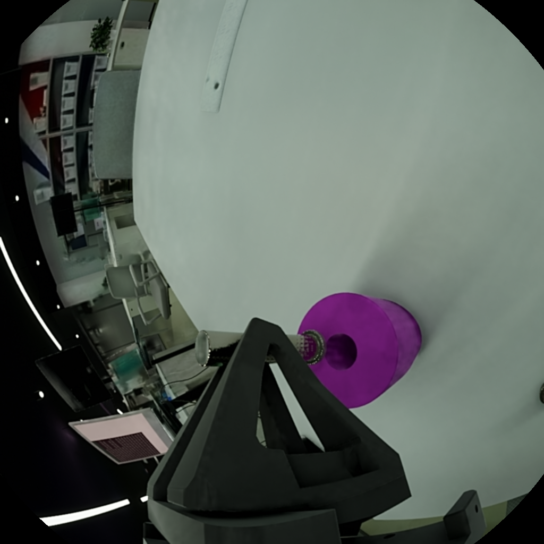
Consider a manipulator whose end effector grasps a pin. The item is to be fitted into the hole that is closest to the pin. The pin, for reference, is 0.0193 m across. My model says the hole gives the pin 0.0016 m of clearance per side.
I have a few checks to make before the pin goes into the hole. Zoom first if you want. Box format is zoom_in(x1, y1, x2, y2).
zoom_in(210, 240, 440, 470)
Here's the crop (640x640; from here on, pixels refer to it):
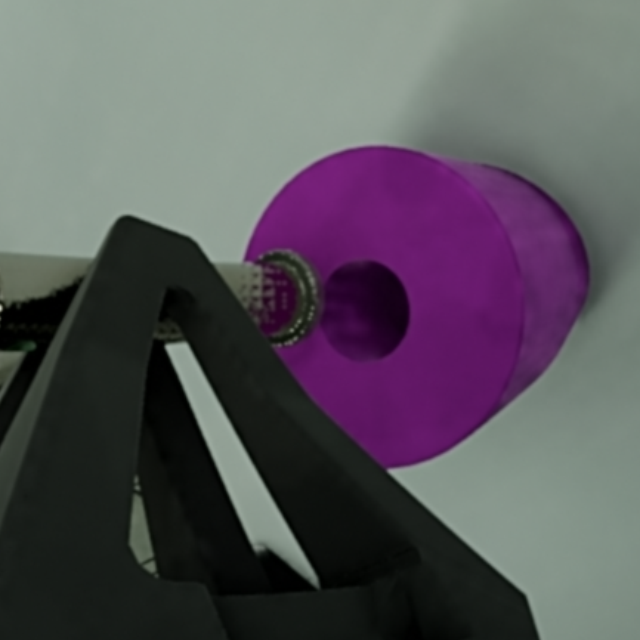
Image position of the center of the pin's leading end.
(286, 298)
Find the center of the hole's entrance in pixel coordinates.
(362, 311)
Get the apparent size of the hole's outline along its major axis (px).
103
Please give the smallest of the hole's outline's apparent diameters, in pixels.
91
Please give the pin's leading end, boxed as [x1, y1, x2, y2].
[251, 250, 325, 345]
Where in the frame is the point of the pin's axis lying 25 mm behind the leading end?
(193, 302)
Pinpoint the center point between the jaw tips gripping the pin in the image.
(127, 259)
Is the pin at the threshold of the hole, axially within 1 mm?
no
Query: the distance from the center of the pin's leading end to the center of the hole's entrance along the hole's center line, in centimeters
1.76
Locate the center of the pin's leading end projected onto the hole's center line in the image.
(317, 320)
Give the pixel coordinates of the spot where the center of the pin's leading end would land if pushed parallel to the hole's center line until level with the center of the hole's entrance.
(333, 291)
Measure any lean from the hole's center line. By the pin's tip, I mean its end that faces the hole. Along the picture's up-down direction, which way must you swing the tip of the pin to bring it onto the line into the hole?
Upward
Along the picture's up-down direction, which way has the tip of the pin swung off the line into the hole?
Downward
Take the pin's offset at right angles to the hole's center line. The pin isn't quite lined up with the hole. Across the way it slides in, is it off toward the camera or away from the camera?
away
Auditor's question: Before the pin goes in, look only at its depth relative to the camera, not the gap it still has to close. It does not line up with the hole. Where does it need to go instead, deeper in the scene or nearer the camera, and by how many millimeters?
Nearer the camera, 6.4 mm
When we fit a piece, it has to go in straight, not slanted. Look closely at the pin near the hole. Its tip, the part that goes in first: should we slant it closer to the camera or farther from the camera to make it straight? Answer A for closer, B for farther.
B
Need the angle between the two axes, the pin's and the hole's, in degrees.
4
